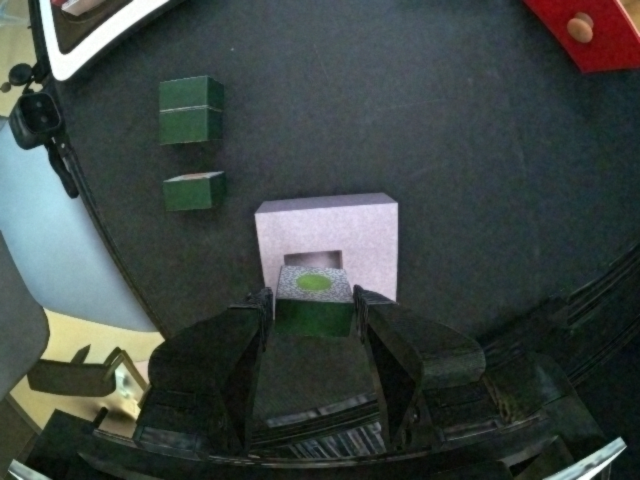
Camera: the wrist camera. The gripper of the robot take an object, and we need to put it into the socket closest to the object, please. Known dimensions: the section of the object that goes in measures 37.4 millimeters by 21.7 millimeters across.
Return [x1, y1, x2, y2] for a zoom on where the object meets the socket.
[230, 200, 380, 350]
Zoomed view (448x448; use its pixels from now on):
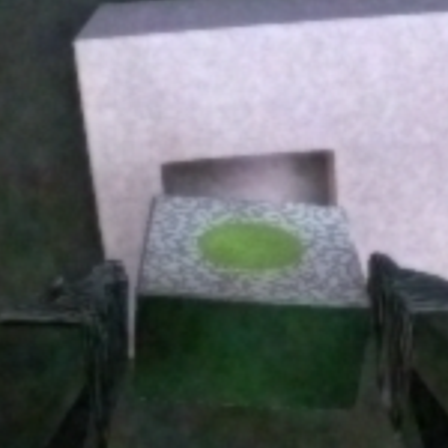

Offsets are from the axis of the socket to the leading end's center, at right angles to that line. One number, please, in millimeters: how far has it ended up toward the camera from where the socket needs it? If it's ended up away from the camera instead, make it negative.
+4 mm

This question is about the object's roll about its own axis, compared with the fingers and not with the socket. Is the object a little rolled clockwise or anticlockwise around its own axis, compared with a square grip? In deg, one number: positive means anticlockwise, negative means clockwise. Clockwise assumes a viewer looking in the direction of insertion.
-4

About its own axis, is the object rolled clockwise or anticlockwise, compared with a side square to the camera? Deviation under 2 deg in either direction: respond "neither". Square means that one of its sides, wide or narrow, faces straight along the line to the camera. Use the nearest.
clockwise

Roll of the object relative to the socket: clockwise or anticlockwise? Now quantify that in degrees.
9 deg clockwise

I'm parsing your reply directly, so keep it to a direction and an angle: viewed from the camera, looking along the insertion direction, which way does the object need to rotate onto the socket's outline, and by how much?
counterclockwise 9°
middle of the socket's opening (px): [250, 203]
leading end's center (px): [244, 246]
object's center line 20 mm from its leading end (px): [246, 299]
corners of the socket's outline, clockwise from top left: [159, 161], [334, 148], [338, 242], [171, 255]
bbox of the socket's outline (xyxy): [159, 148, 338, 255]
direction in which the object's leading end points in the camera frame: [-0.04, -0.34, 0.94]
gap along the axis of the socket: 29 mm
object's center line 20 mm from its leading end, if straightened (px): [246, 297]
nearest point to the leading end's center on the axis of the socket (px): [253, 262]
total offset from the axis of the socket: 4 mm
